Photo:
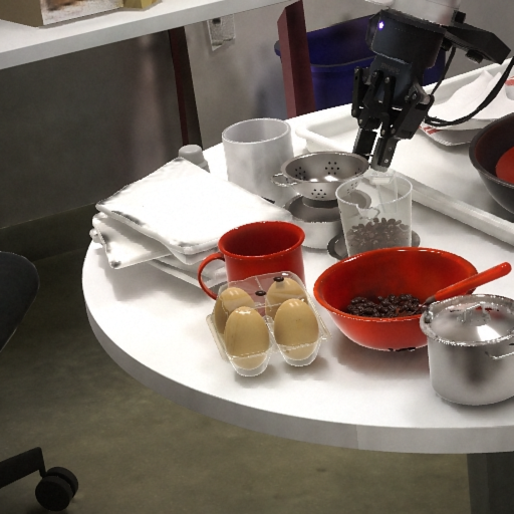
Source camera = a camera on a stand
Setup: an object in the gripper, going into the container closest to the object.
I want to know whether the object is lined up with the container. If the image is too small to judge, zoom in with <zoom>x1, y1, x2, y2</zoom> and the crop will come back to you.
<zoom>270, 140, 430, 300</zoom>
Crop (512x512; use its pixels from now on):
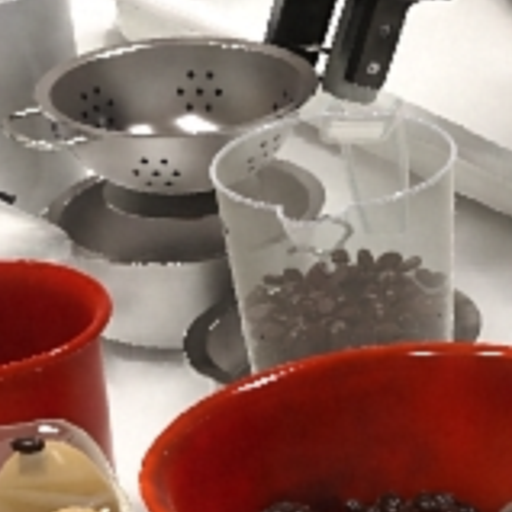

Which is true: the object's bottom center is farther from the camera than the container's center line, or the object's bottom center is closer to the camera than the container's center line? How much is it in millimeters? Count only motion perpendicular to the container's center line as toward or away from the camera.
Hard to tell from this view: somewhere between 6 mm closer and 7 mm farther. A closer look or another angle would help.
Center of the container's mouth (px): (184, 206)
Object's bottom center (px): (181, 191)
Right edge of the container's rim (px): (311, 192)
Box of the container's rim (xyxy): [57, 156, 311, 258]
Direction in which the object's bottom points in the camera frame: [0.07, 0.91, 0.40]
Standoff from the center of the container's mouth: 6 mm
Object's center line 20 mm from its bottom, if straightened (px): (176, 140)
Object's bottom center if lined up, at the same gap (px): (182, 192)
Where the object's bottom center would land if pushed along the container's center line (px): (183, 205)
